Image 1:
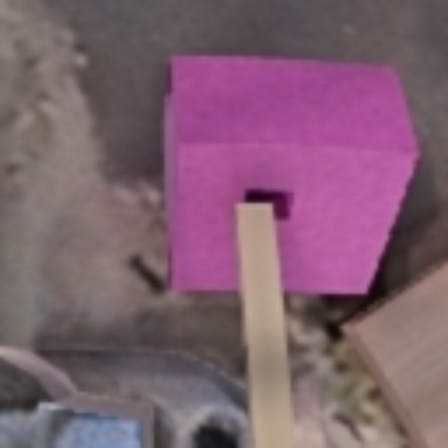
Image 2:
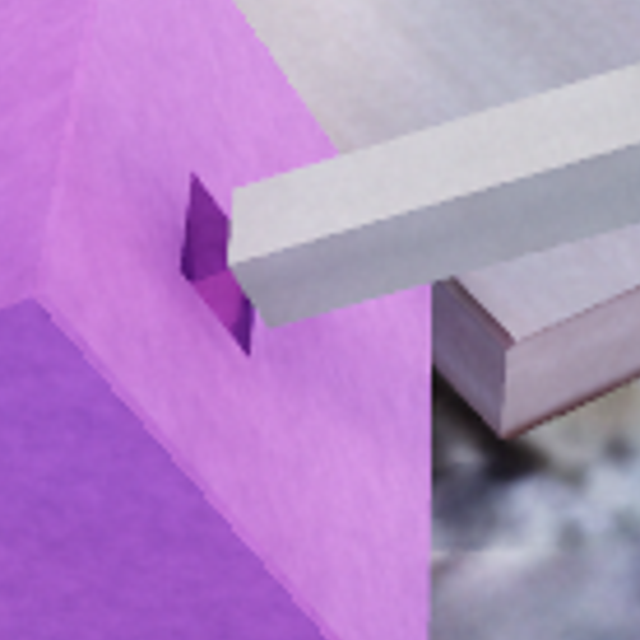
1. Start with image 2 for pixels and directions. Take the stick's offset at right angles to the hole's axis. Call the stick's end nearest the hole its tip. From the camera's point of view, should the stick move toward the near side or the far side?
Toward the far side.

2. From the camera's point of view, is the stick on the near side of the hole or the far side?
The near side.

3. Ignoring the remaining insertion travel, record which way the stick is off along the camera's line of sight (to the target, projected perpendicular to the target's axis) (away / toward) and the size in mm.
Toward, 5 mm

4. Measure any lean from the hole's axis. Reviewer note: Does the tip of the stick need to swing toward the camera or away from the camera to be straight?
The tip needs to swing 4° away from the camera.

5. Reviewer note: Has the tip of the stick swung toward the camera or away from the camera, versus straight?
The tip has swung 4° toward the camera.

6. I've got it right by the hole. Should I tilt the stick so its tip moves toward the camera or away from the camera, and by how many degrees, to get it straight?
Tip away from the camera, 4°

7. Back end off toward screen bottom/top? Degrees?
Toward screen bottom, 4°
